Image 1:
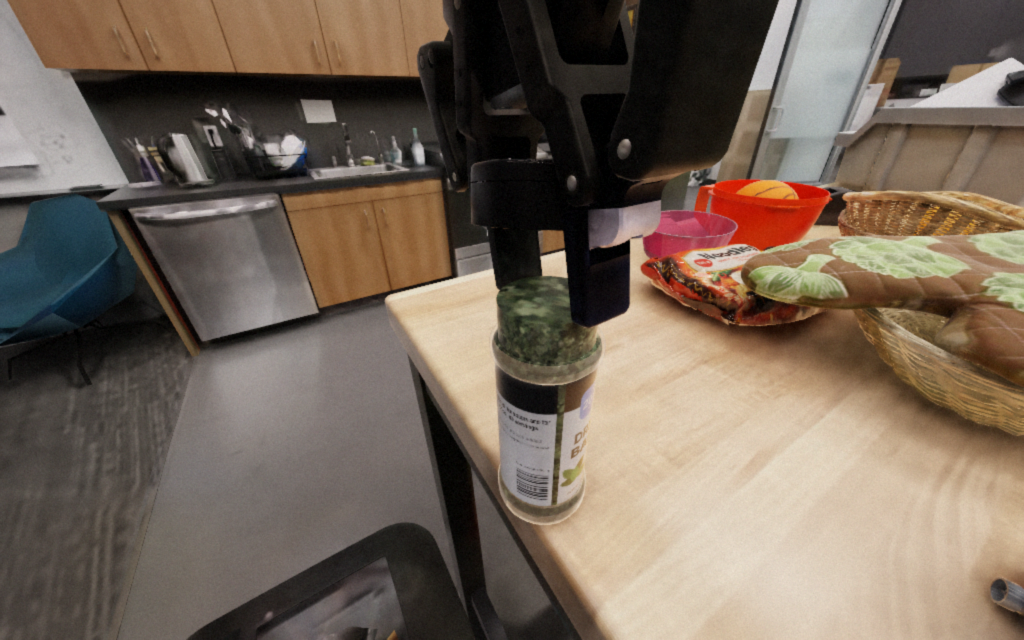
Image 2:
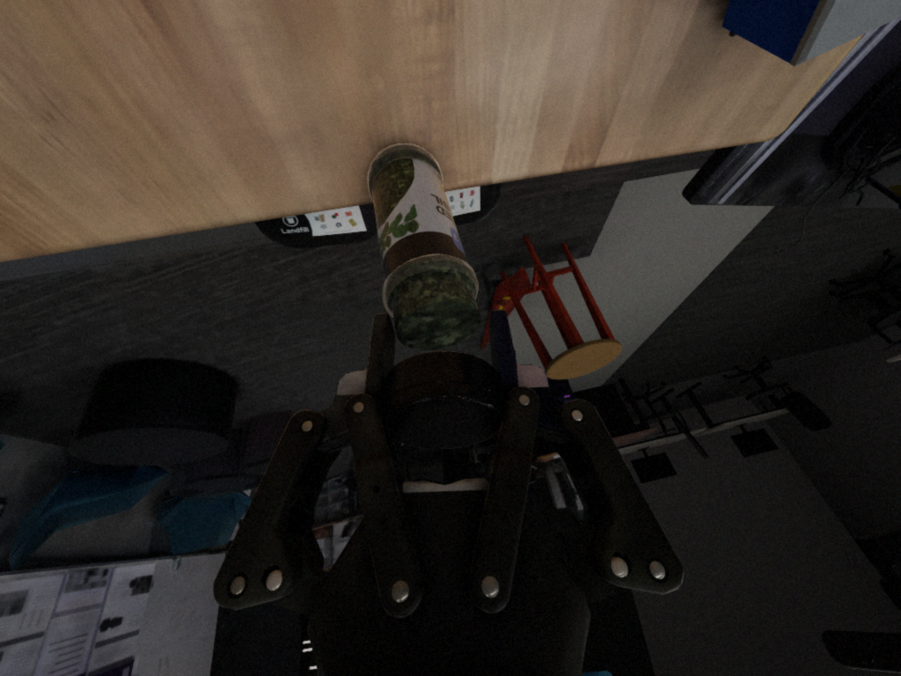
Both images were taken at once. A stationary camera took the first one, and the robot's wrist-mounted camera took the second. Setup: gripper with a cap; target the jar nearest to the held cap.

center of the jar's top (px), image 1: [547, 297]
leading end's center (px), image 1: [539, 225]
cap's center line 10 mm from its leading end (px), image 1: [541, 196]
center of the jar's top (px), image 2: [439, 328]
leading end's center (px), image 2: [442, 384]
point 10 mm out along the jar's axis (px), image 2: [443, 346]
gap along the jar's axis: 28 mm
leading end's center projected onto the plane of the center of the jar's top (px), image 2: [430, 331]
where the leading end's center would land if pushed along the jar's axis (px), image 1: [538, 294]
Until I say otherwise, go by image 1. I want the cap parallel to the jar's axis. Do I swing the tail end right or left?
left
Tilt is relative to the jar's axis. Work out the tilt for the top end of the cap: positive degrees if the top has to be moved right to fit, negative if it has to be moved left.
-2°
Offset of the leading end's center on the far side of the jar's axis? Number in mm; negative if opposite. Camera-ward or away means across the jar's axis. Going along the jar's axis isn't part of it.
2
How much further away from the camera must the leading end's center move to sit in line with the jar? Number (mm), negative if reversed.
-2
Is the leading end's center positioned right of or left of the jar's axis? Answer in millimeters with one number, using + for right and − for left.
-4
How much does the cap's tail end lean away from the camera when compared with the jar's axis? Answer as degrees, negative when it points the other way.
13
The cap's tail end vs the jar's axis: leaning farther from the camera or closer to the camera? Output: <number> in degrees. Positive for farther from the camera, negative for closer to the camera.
13
